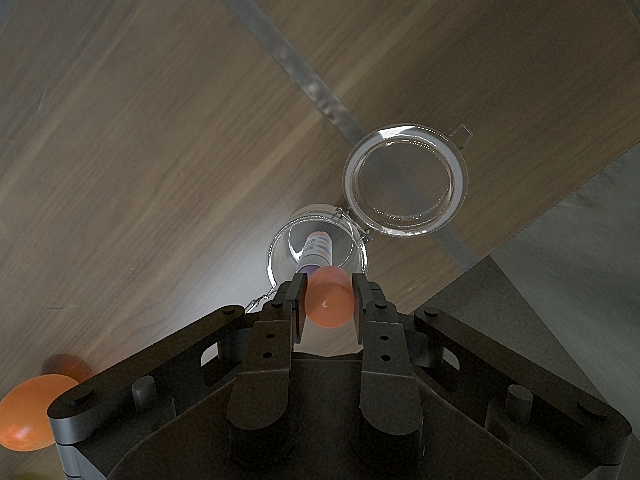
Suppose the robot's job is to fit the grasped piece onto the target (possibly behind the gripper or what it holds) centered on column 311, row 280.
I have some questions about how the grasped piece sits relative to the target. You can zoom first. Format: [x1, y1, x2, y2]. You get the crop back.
[270, 220, 390, 340]
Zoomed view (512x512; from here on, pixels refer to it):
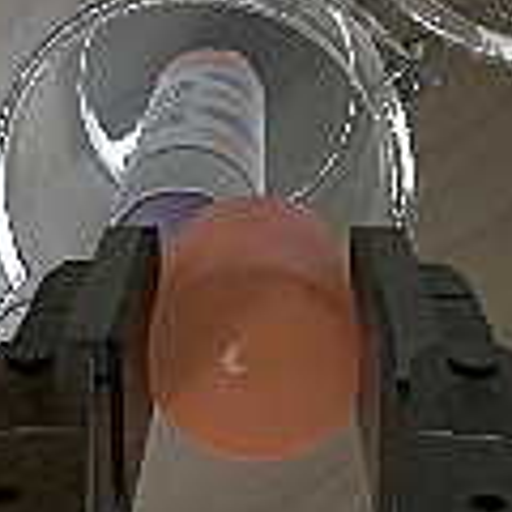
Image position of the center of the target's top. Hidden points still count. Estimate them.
[179, 258]
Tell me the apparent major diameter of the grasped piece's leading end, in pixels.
190 px
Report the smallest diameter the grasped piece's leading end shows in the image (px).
175 px
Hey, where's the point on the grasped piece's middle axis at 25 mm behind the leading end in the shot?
[253, 370]
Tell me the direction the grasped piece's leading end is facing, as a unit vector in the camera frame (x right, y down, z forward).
[0.05, -0.25, 0.97]
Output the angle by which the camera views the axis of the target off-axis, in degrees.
23°
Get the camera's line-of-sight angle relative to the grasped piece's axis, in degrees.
24°
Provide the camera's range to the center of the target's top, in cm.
18.6 cm
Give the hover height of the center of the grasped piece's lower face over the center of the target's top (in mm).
18.8 mm
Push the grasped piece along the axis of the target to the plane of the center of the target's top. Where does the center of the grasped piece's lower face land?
[257, 235]
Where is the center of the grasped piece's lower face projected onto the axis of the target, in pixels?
[169, 309]
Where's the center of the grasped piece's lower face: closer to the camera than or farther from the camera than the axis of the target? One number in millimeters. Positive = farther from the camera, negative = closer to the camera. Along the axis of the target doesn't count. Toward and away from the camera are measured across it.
-5.4
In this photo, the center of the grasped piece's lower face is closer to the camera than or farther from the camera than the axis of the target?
closer
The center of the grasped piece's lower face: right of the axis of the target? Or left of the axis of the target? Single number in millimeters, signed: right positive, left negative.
12.0
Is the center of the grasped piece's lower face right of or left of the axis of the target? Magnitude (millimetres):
right, 12.0 mm
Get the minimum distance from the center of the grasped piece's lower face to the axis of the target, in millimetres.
13.1 mm
